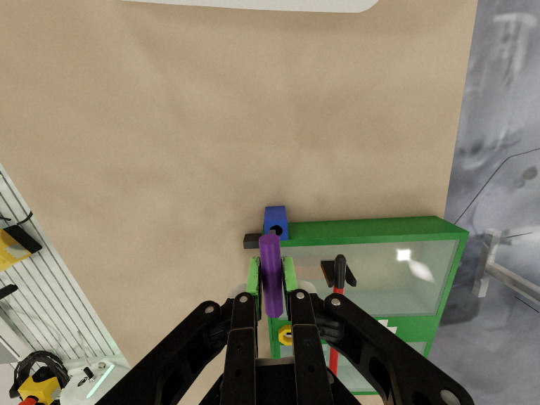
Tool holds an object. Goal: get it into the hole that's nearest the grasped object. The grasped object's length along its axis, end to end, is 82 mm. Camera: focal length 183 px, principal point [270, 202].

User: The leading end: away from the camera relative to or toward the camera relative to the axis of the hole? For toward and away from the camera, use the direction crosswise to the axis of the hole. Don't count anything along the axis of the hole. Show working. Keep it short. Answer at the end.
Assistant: Leading end at [272, 232], hole at [276, 231]
Gap along the axis ≈ 7.4 mm
Pushed straight in, it lands at [272, 229]
Its miss has a component of 2.0 px toward the camera
Scale that way ≈ 0.74 px/mm
Offset = 2.0 / 0.74 = 2.7 mm
Answer: Toward

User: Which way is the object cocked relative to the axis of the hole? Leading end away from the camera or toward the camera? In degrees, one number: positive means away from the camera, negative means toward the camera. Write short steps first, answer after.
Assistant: If it were straight, the object would be seen about 28° from end-on
It's seen about 28° from end-on
Its tail end leans 28 - 28 = 0°
Answer: 0

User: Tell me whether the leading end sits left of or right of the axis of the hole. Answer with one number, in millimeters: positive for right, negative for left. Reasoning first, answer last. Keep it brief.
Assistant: Leading end at [272, 232], hole at [276, 231]
Gap along the axis ≈ 7.4 mm
Pushed straight in, it lands at [272, 229]
Its miss has a component of 3.9 px left
Scale that way ≈ 0.83 px/mm
Offset = 3.9 / 0.83 = 4.7 mm
Answer: -4.7

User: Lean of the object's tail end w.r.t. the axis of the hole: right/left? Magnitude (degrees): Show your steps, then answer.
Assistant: Leading end at [272, 232]
50 mm back along its center line: [272, 258]
If it were straight, that would be at [271, 258]
The difference has a component of 0.2 px right
At about 1.1 px/mm, that's 0.2 / 1.1 = 0.2 mm
Its tail end leans asin(0.2 / 50) = 0° that way
Answer: 0°

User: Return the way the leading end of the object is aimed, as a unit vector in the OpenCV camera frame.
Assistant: [0.01, -0.32, 0.95]

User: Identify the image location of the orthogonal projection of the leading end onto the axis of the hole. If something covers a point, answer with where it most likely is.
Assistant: [276, 234]
